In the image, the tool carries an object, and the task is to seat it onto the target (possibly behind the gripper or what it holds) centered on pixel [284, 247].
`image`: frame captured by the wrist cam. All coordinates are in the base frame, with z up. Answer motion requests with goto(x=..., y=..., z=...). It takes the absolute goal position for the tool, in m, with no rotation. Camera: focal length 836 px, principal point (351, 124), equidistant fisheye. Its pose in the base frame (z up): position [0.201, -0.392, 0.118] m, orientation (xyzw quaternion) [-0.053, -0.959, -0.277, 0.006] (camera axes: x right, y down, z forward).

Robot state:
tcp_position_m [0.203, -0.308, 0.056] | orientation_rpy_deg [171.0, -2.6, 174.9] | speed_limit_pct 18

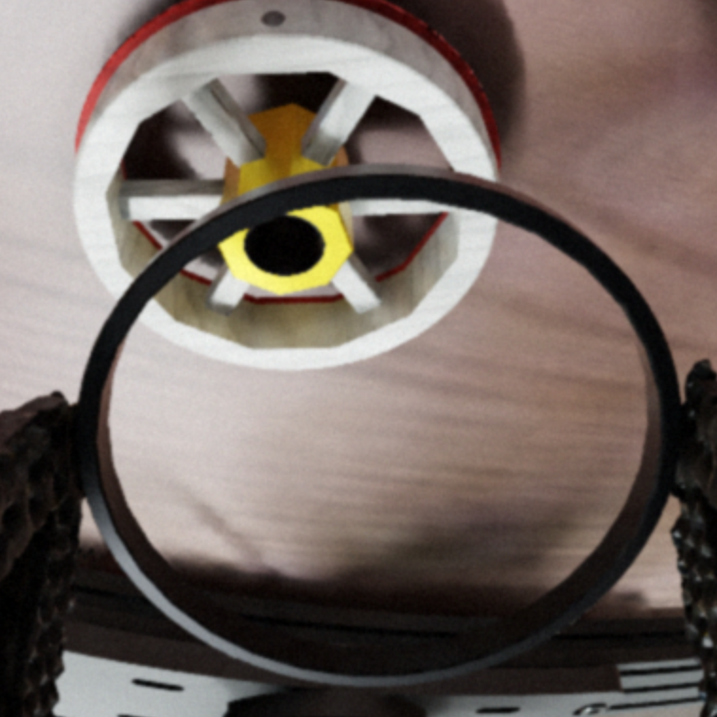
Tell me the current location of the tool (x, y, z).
[0.203, -0.308, 0.056]
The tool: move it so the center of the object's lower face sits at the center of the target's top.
goto(x=0.214, y=-0.314, z=0.023)
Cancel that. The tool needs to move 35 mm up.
goto(x=0.203, y=-0.308, z=0.091)
